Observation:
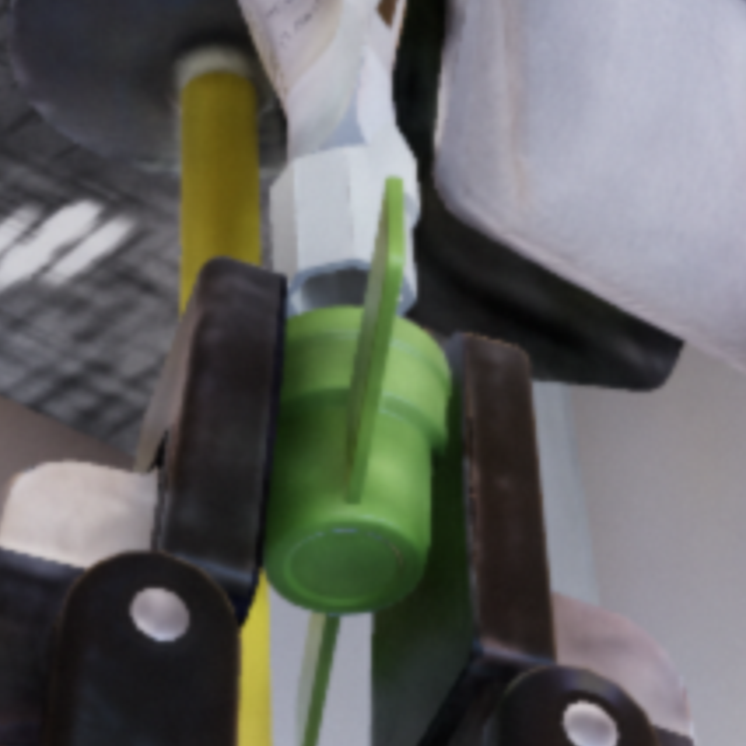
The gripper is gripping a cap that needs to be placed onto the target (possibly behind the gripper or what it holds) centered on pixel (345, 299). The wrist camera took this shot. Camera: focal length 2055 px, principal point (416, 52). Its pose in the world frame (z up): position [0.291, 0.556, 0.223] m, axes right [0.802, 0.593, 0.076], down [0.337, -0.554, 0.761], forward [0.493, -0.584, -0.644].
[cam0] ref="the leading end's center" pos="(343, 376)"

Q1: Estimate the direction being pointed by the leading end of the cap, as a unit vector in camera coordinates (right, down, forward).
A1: [-0.04, -0.64, 0.77]

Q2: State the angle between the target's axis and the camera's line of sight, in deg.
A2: 57°

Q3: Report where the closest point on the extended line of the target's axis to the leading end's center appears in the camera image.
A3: (350, 373)

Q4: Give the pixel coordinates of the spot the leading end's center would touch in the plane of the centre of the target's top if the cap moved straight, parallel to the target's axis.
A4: (339, 302)

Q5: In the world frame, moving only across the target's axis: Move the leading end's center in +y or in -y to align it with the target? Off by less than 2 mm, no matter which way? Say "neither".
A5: neither

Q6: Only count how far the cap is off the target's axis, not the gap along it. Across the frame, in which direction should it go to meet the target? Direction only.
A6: right

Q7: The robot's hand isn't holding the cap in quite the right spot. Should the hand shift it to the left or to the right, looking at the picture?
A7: It should shift it to the right.

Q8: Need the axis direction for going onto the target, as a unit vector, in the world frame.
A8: [0.00, 0.00, -1.00]

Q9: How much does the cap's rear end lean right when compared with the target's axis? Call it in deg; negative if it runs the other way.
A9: -2

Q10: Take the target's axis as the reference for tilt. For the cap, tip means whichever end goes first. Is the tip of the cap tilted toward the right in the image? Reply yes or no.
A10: yes

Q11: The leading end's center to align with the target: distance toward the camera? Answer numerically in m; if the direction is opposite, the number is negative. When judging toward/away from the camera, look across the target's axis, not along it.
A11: 0.0004

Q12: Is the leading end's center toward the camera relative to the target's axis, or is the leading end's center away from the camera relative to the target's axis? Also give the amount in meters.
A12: away, 0.0004 m

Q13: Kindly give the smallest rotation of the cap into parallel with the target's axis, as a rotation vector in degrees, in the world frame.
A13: [7, 8, 0]

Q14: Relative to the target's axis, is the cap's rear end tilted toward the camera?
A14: yes

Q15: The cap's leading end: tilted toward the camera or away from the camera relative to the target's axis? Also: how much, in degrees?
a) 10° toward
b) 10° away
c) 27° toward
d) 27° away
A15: b
